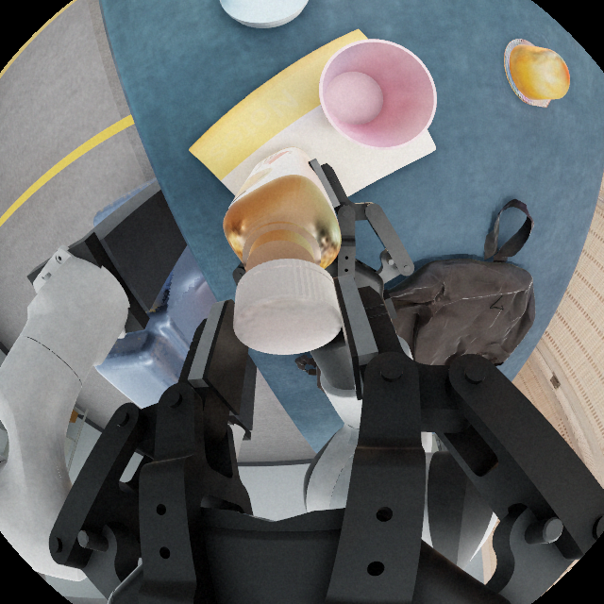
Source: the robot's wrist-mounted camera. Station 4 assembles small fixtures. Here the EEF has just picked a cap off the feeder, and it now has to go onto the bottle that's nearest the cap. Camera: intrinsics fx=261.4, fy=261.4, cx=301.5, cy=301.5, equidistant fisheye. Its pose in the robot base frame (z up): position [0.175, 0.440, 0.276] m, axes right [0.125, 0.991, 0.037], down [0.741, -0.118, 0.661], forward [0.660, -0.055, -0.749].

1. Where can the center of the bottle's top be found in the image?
(280, 271)

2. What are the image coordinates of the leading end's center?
(285, 294)

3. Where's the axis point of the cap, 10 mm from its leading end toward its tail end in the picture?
(287, 315)

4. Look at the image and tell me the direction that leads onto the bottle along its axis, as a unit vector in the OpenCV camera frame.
[-0.04, -0.66, 0.75]

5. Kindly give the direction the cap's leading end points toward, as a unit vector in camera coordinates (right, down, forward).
[-0.09, -0.80, 0.60]

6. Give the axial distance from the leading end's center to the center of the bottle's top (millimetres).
18.6

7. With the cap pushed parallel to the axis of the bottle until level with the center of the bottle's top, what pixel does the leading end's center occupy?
(286, 267)

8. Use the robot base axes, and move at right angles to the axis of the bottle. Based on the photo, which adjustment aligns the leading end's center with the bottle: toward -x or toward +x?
+x

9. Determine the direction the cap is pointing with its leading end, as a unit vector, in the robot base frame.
[-0.21, -0.03, -0.98]

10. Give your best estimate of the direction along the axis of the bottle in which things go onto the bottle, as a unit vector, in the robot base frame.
[0.00, 0.00, -1.00]

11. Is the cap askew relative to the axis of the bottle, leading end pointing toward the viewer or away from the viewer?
Toward

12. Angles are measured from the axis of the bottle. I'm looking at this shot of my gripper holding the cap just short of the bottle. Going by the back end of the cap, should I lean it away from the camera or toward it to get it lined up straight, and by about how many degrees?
Toward the camera, 11°

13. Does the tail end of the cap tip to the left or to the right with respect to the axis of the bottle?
Right

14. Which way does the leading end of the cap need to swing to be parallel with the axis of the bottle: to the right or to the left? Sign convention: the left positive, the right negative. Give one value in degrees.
-4

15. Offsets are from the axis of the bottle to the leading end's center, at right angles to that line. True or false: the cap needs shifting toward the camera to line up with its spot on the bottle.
False

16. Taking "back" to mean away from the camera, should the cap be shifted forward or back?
back
